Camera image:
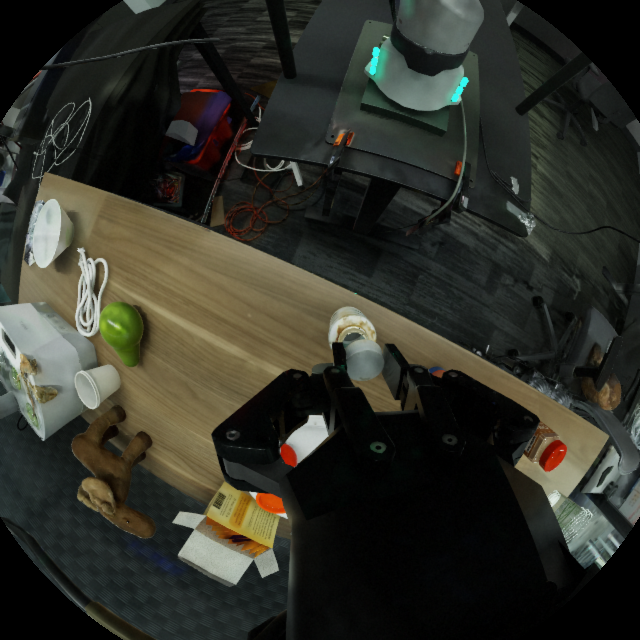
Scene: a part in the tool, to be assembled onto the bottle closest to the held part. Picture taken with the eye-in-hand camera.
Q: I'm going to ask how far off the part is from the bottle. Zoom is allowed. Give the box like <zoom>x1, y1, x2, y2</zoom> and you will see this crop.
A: <zoom>300, 300, 400, 400</zoom>
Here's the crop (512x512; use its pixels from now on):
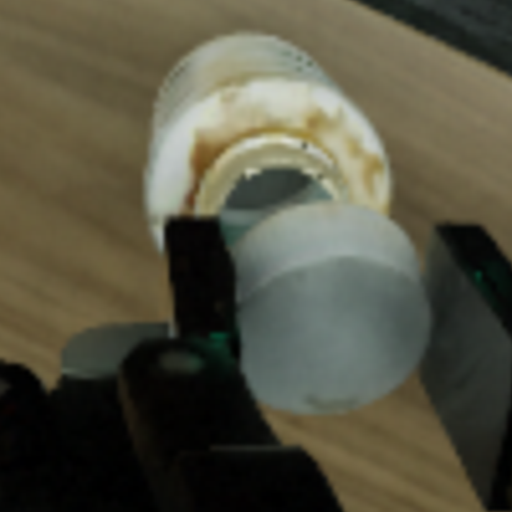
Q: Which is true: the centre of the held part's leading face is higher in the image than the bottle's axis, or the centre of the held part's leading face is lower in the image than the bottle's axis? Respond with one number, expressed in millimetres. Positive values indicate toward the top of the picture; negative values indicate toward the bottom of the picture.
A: 0.6
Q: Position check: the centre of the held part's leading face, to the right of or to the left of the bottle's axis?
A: right
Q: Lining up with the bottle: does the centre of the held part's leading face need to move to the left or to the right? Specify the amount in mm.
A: 2.8 mm left
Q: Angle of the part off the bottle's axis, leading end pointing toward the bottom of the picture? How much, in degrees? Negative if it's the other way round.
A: -22
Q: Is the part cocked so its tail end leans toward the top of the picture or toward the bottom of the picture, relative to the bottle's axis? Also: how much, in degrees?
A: 22° down
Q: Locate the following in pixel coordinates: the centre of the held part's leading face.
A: (317, 284)
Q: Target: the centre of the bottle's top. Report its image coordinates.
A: (278, 228)
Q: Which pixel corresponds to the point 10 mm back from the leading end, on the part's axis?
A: (329, 334)
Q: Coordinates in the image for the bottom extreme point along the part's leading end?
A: (307, 361)
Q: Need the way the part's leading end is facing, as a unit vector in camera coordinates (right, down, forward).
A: [-0.02, -0.51, 0.86]
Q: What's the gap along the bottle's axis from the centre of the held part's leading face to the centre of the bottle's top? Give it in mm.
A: Unclear from nearly end-on: probably 18 to 39 mm. A look from the side would settle it.
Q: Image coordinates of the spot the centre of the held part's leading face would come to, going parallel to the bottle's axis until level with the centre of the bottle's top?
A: (297, 224)
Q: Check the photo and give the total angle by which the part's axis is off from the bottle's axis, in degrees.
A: 22
